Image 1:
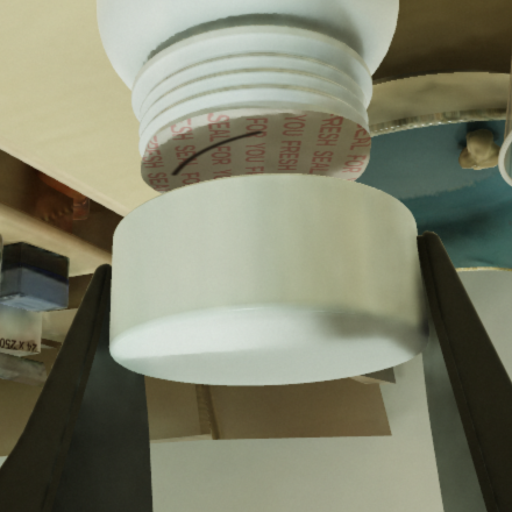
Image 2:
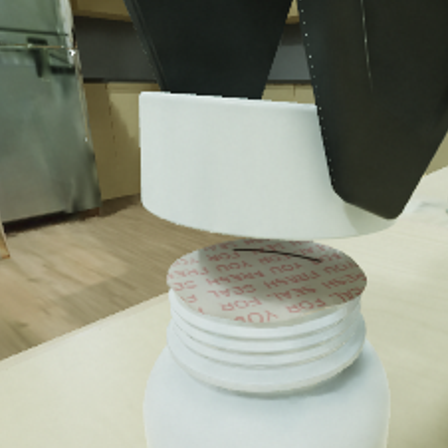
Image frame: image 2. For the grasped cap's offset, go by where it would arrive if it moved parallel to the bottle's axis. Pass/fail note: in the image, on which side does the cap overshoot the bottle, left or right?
Right

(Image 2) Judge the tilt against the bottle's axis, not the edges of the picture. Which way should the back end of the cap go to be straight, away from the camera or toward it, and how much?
Toward the camera, 2 degrees.

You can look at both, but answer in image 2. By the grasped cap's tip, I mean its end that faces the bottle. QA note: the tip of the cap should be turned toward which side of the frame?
Right
